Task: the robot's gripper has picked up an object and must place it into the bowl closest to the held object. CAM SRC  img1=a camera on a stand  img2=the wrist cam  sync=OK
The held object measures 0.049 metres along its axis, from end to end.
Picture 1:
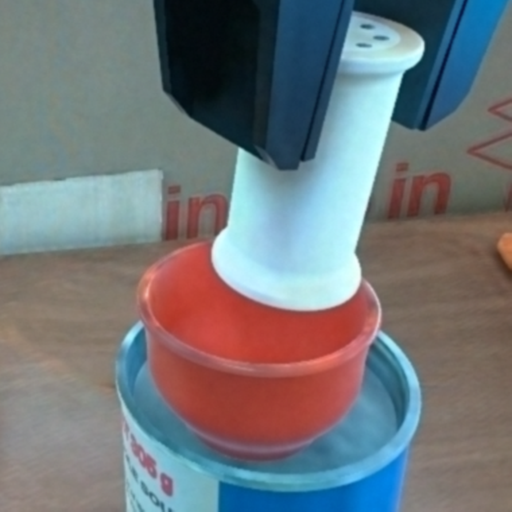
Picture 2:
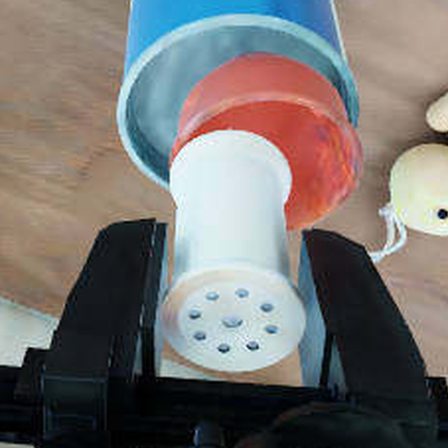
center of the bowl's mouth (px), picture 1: (254, 293)
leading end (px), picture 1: (283, 265)
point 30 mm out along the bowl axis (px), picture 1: (260, 154)
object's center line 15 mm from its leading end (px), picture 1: (296, 202)
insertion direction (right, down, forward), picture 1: [0.06, 0.90, 0.42]
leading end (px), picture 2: (229, 179)
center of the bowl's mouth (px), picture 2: (265, 170)
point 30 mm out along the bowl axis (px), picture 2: (273, 261)
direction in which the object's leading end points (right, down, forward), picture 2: [0.11, -0.55, 0.83]
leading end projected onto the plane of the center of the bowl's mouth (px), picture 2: (229, 171)
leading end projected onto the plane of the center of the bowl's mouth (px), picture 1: (283, 277)

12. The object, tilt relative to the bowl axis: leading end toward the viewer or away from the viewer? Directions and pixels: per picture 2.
away

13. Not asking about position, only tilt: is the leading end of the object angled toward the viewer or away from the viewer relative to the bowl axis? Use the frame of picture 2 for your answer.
away

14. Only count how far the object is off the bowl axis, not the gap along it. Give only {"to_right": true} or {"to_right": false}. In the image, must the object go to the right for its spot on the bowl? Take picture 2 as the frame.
{"to_right": true}
